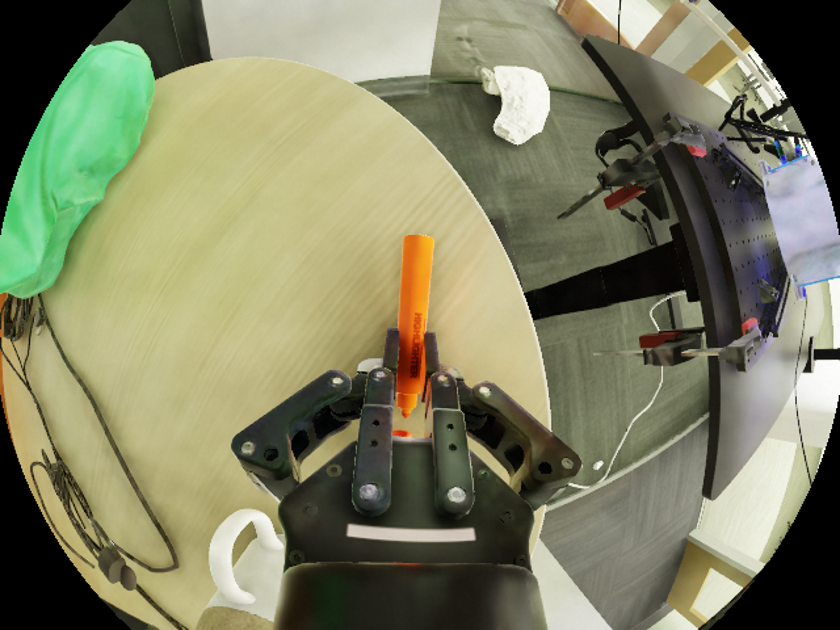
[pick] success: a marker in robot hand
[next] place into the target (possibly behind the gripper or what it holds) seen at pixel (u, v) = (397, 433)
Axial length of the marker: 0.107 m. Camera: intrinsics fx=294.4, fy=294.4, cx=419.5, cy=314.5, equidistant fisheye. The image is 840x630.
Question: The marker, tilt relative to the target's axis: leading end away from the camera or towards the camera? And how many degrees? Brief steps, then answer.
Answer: If it were straight, the marker would be seen about 74° from end-on
It's seen about 69° from end-on
Its tail end leans 74 - 69 = 5° towards the camera, so its leading end points away from the camera
Answer: Away, 5°
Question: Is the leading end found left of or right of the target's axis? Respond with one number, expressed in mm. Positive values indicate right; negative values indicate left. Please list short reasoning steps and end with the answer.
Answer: Leading end at (405, 419), target at (397, 433)
Gap along the axis ≈ 9.0 mm
Pushed straight in, it lands at (405, 433)
Its miss has a component of 7.9 px right
Scale that way ≈ 1.67 px/mm
Offset = 7.9 / 1.67 = 4.7 mm
Answer: 4.7
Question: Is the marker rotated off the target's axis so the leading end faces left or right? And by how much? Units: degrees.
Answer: Left, 5°
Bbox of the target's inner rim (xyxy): [387, 430, 407, 437]
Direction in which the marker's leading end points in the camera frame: [-0.07, 1.00, 0.01]
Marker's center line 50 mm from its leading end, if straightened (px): (403, 335)
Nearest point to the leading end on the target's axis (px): (397, 419)
